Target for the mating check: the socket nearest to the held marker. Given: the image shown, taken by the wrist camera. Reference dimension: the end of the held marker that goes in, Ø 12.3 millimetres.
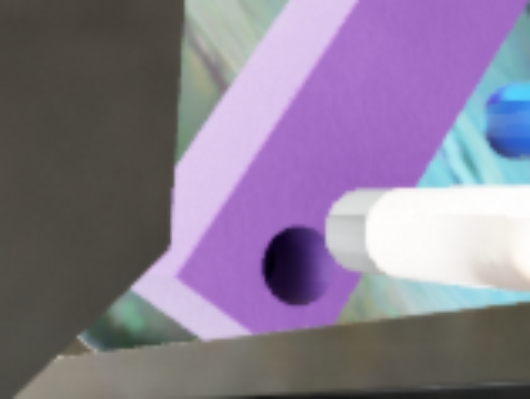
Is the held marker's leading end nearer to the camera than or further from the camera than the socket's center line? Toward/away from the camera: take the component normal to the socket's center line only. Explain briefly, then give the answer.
Leading end at (356, 230), socket at (299, 265)
Gap along the axis ≈ 32.5 mm
Pushed straight in, it lands at (270, 230)
Its miss has a component of 30.6 px nearer to the camera
Scale that way ≈ 5.56 px/mm
Offset = 30.6 / 5.56 = 5.5 mm
So: nearer
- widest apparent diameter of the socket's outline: 80 px
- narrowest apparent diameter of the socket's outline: 72 px
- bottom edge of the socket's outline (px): (297, 306)
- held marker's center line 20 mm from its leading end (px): (422, 233)
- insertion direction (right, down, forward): [-0.46, 0.12, 0.88]
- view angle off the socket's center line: 24°
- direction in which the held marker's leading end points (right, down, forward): [-0.45, 0.10, 0.89]
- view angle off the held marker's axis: 26°
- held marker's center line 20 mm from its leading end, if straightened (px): (422, 231)
